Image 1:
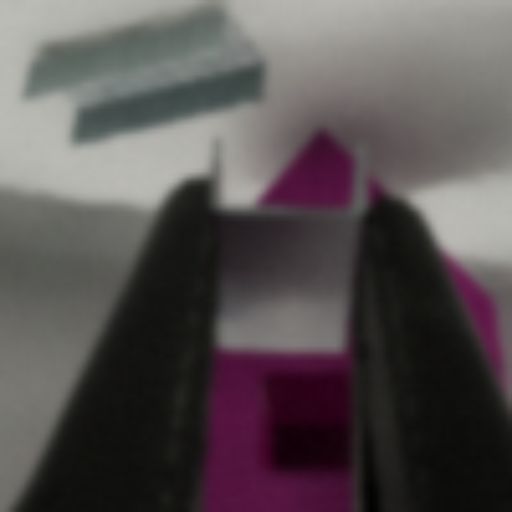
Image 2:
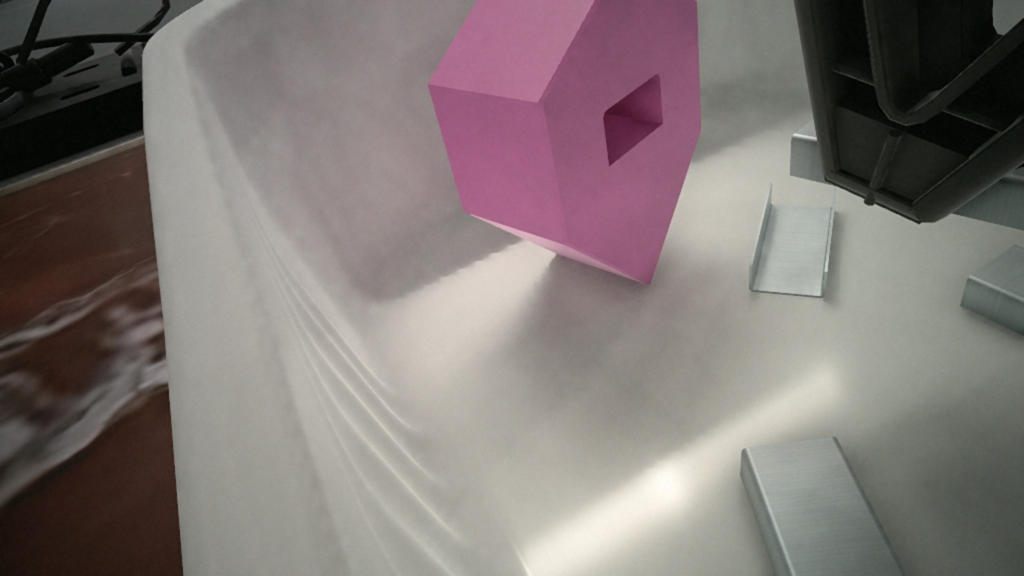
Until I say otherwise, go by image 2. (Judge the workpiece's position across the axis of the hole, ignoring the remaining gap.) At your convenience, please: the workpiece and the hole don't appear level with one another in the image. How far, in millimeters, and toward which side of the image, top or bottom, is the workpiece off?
Toward the top, 2 mm
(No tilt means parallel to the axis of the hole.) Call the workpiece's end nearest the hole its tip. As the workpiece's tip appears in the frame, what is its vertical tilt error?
Tip tilted up
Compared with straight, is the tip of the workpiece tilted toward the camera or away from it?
The tip is tilted 5° away from the camera.
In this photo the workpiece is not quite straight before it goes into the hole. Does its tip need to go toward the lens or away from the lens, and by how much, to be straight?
Toward the lens, 5°
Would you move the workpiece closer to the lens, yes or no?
Yes
